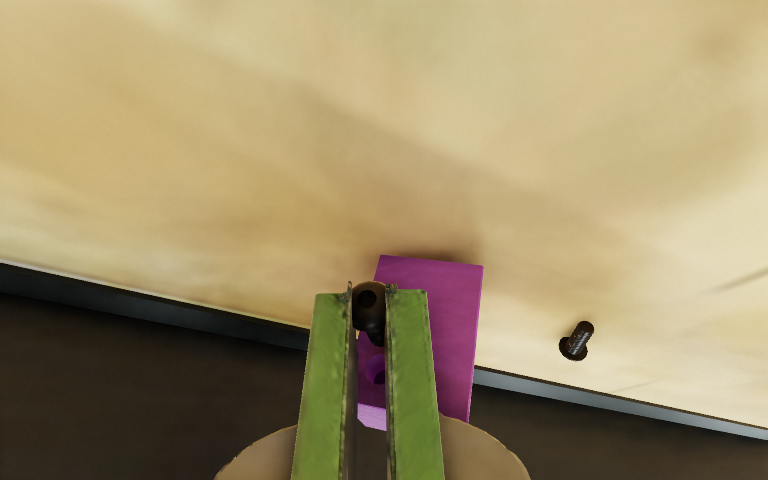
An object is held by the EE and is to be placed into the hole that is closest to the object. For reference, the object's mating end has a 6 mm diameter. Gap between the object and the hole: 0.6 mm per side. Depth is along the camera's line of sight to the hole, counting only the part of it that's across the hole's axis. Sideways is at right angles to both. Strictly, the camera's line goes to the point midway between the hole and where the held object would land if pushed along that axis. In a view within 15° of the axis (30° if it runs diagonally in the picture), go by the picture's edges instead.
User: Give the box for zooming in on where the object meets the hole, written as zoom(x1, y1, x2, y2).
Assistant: zoom(300, 270, 450, 420)
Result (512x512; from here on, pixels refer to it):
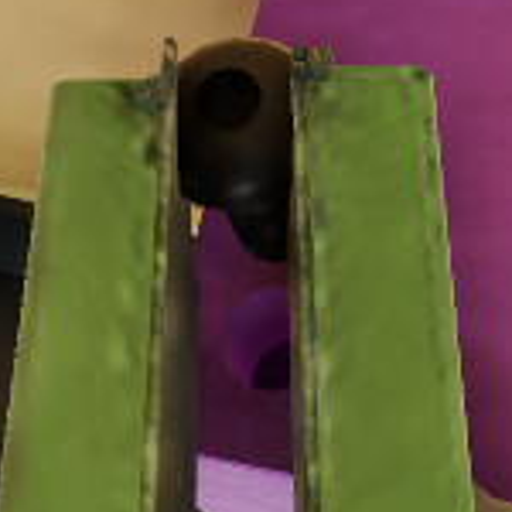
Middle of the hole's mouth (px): (271, 337)
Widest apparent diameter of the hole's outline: 106 px
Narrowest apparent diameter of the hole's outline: 98 px
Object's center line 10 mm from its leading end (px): (255, 166)
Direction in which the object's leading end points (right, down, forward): [0.15, 0.56, 0.81]
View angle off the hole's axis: 20 degrees
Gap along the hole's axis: 6.0 mm
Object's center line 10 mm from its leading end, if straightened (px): (254, 164)
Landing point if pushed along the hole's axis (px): (293, 257)
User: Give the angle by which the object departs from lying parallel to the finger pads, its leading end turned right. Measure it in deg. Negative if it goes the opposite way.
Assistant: 10
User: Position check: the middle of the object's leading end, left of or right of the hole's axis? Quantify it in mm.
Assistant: 3.7 mm right
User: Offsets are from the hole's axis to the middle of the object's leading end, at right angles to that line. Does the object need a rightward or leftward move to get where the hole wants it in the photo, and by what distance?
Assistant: Leftward, 3.7 mm
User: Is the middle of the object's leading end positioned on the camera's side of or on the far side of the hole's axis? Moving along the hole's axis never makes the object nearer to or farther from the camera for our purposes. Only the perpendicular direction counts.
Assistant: Far side
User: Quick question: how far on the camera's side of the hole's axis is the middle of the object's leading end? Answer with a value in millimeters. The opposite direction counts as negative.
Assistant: -4.5
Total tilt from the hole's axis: 1 degree
